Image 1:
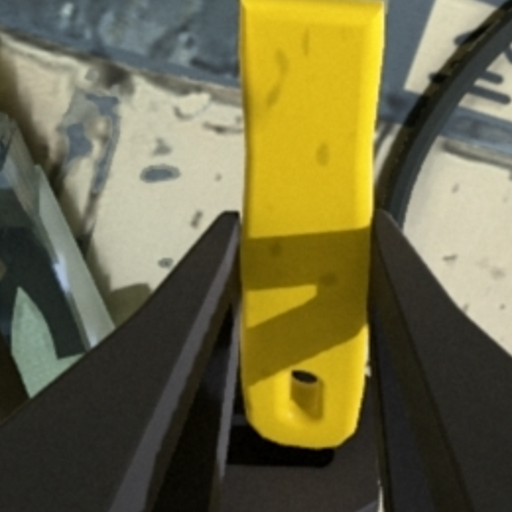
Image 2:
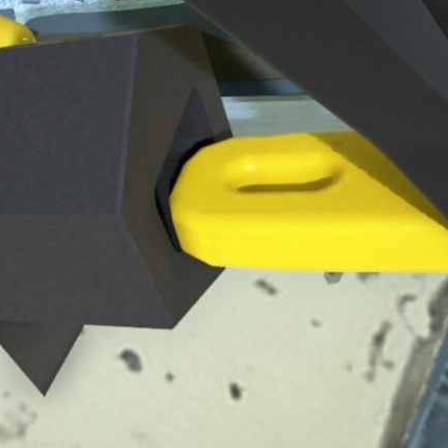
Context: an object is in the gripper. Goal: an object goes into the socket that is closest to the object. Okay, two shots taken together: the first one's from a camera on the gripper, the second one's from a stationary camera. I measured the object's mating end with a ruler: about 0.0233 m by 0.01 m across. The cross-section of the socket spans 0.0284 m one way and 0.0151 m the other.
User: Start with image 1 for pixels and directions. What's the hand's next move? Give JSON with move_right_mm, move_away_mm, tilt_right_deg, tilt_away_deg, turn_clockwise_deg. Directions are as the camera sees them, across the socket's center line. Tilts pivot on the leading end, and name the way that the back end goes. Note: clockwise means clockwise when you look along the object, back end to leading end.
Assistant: {"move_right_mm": -7.0, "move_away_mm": 0.0, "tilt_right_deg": 0, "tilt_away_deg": 0, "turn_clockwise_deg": -5}
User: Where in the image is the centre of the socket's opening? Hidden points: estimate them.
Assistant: (269, 430)
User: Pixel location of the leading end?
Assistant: (302, 427)
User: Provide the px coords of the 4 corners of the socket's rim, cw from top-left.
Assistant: (210, 395), (336, 400), (335, 468), (196, 464)
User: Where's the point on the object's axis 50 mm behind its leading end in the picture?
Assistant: (307, 261)
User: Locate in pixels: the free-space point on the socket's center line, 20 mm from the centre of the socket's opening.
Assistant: (268, 372)
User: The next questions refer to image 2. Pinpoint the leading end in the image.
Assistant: (180, 199)
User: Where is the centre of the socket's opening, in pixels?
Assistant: (187, 167)
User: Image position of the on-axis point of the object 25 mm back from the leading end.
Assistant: (336, 197)
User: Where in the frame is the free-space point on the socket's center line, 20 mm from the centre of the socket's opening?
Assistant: (306, 163)
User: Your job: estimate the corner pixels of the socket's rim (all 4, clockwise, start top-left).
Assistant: (195, 80), (217, 144), (179, 261), (150, 196)
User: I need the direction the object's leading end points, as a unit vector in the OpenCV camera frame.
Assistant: [-0.91, 0.02, 0.41]
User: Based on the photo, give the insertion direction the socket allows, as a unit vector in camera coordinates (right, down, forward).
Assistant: [-0.91, 0.03, 0.41]
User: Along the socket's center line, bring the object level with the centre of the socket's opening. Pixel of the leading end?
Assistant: (178, 199)
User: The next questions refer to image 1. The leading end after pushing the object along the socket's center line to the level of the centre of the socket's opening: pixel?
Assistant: (302, 429)
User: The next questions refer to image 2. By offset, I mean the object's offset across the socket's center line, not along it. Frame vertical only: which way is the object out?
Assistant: Toward the bottom
